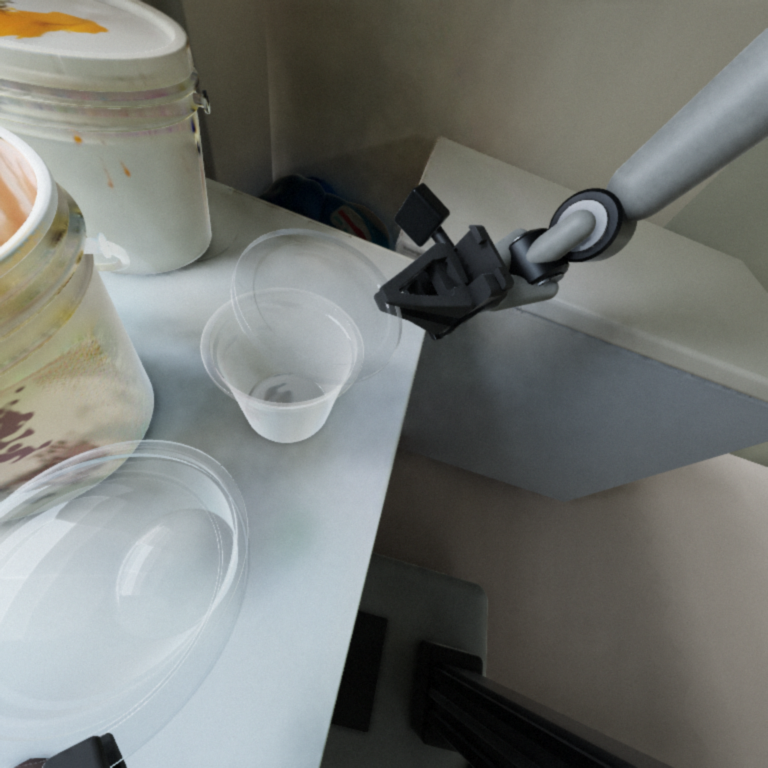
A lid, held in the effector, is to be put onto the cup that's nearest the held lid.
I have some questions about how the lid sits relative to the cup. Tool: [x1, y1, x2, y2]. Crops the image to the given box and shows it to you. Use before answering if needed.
[130, 100, 470, 440]
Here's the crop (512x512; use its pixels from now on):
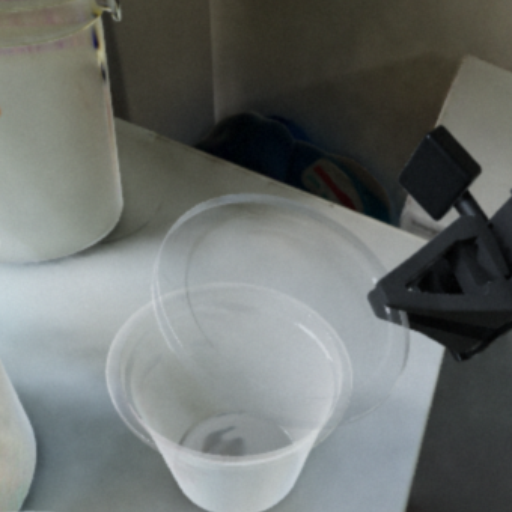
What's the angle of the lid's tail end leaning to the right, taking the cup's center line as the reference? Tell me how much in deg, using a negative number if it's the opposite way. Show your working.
Lower end at [295, 308]
10 mm back along its center line: [302, 297]
If it were straight, that would be at [297, 293]
The difference has a component of 5.2 px to the right
At about 2.16 px/mm, that's 5.2 / 2.16 = 2.4 mm
Its tail end leans asin(2.4 / 10) = 14° that way, so its lower end points to the left
=> 14
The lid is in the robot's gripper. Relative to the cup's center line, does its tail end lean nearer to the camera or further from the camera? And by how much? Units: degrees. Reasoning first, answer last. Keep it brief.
Lower end at [295, 308]
10 mm back along its center line: [302, 297]
If it were straight, that would be at [297, 293]
The difference has a component of 2.5 px nearer to the camera
At about 1.48 px/mm, that's 2.5 / 1.48 = 1.7 mm
Its tail end leans asin(1.7 / 10) = 10° that way, so its lower end points further from the camera
=> 10° nearer
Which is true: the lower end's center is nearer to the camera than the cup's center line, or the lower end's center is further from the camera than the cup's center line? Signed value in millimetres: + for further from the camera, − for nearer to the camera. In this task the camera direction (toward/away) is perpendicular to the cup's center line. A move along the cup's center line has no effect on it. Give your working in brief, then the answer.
Lower end at [295, 308], cup at [238, 362]
Gap along the axis ≈ 29.6 mm
Pushed straight on, it lands at [290, 348]
Its miss has a component of 18.6 px further from the camera
Scale that way ≈ 1.46 px/mm
Offset = 18.6 / 1.46 = 12.7 mm
=> 12.7
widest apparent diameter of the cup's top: 247 px
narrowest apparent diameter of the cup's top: 185 px
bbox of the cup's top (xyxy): [105, 281, 352, 466]
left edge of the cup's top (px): [108, 351]
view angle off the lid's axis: 40°
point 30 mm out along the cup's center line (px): [237, 320]
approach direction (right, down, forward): [-0.25, 0.53, 0.81]
